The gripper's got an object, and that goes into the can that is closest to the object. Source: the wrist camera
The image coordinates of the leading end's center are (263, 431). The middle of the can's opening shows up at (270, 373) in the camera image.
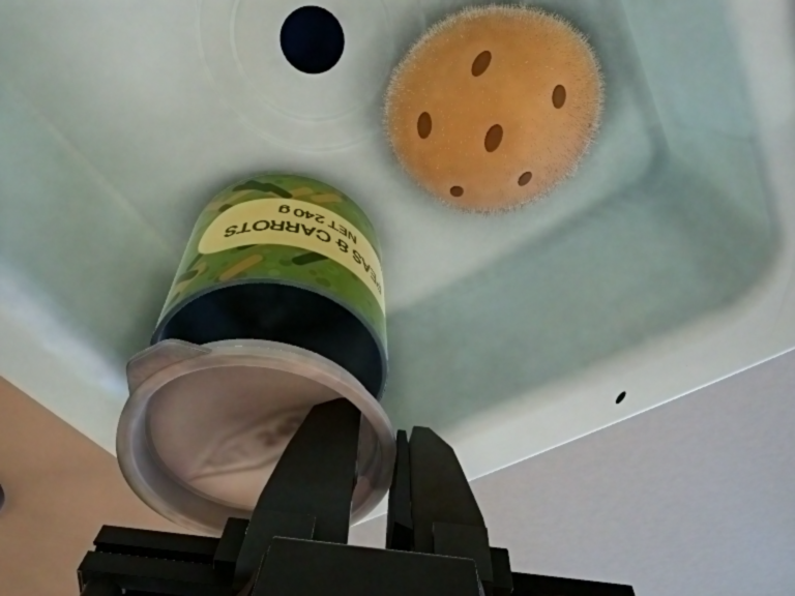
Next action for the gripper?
It's lined up and straight, so guide it straight in.
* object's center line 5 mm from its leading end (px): (260, 447)
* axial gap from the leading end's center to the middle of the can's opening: 20.4 mm
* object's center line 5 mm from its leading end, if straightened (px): (261, 447)
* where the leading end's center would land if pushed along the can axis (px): (272, 373)
